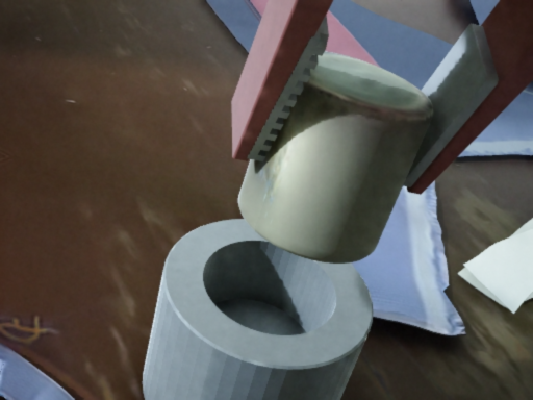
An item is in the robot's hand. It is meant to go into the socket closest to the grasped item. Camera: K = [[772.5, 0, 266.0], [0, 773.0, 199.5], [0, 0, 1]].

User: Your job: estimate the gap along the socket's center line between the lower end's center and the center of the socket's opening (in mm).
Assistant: 26.0 mm
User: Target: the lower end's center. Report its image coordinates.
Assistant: (306, 222)
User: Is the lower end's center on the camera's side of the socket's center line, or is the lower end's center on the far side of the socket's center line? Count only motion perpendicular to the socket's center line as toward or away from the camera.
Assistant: Camera's side
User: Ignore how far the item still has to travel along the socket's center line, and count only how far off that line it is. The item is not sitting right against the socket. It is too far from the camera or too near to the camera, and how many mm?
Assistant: Too near to the camera, by 2.4 mm.
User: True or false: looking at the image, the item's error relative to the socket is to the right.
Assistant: True
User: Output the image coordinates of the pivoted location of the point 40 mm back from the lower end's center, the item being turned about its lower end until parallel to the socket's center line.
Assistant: (349, 89)
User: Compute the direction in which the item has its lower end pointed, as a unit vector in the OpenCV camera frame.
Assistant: [-0.29, 0.84, 0.45]
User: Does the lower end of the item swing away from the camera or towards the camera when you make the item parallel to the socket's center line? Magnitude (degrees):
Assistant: Away, 8 degrees
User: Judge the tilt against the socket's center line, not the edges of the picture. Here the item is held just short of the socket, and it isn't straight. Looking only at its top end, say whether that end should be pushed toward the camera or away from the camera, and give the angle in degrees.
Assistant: Toward the camera, 8°
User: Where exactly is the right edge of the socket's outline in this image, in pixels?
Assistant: (335, 305)
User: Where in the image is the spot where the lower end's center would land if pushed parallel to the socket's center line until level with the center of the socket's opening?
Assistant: (283, 294)
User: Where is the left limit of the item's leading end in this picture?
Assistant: (238, 198)
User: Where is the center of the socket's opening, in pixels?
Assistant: (270, 284)
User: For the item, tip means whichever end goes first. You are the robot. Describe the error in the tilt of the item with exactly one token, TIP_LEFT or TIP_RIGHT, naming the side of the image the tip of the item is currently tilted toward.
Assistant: TIP_LEFT
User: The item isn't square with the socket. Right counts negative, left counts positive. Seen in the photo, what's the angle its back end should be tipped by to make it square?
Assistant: 3°
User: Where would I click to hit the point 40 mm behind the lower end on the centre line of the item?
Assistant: (358, 83)
